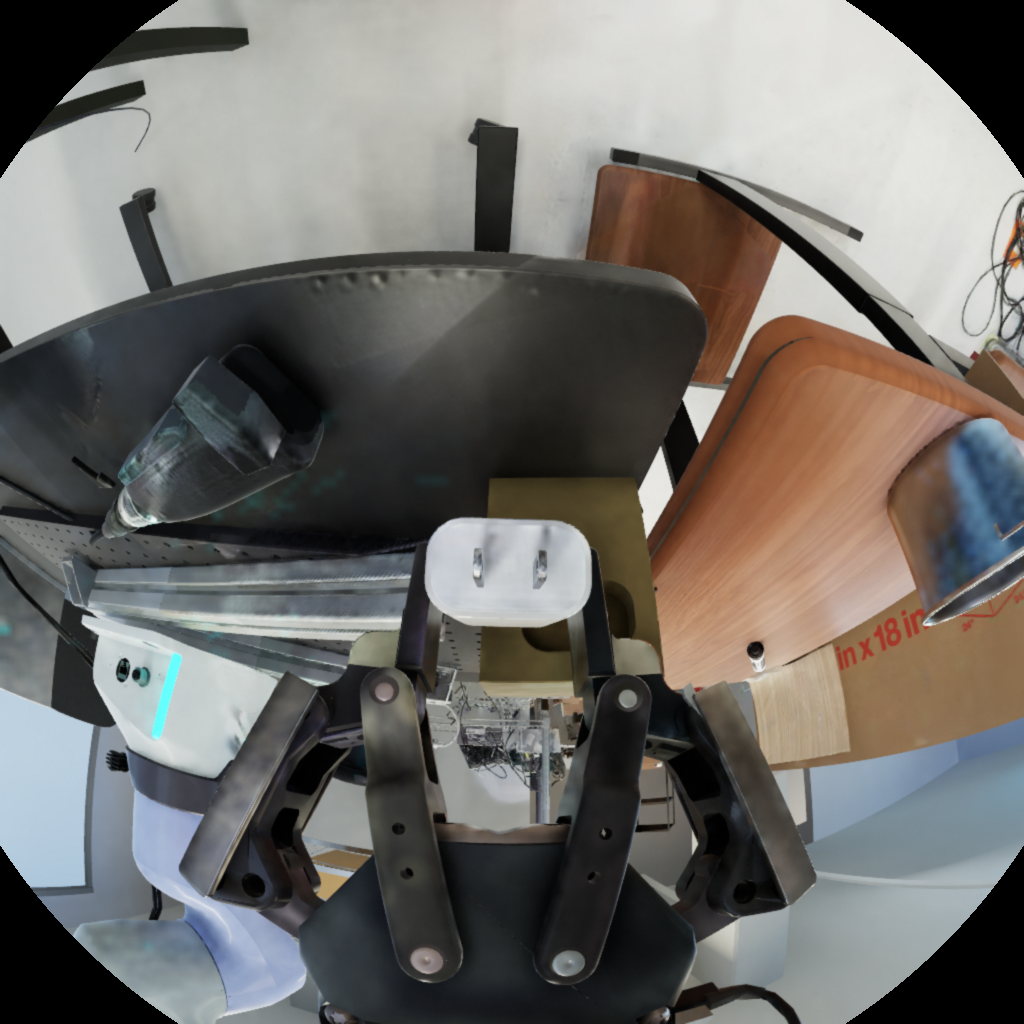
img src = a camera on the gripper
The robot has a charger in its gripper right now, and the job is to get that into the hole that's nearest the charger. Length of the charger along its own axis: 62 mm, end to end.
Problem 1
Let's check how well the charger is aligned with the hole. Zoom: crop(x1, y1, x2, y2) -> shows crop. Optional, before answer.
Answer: crop(220, 320, 700, 800)
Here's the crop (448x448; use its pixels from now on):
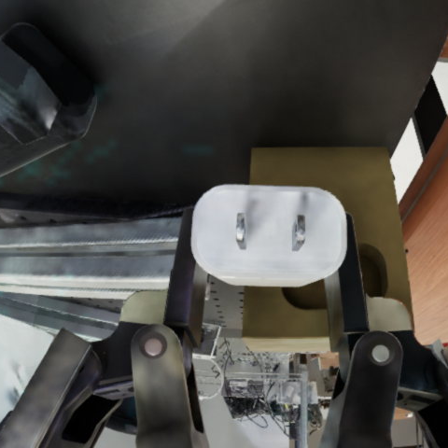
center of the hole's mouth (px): (334, 275)
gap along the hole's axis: 17 mm
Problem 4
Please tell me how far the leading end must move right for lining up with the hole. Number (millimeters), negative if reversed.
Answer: 26
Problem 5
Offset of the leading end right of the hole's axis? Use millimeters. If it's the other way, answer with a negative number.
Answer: -26
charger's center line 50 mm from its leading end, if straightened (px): (256, 176)
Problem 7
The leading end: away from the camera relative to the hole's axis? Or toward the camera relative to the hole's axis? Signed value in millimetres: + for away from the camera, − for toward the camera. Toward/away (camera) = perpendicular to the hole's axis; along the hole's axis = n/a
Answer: 0
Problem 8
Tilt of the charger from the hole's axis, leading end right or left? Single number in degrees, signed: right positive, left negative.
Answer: -5.5
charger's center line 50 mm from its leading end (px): (269, 228)
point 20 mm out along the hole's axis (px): (340, 256)
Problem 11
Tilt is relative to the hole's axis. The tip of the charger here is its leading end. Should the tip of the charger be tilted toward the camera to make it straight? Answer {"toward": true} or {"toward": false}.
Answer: {"toward": true}
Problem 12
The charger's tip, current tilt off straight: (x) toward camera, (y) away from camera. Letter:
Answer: y
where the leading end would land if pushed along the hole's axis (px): (268, 269)
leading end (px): (266, 253)
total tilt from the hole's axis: 16.5°
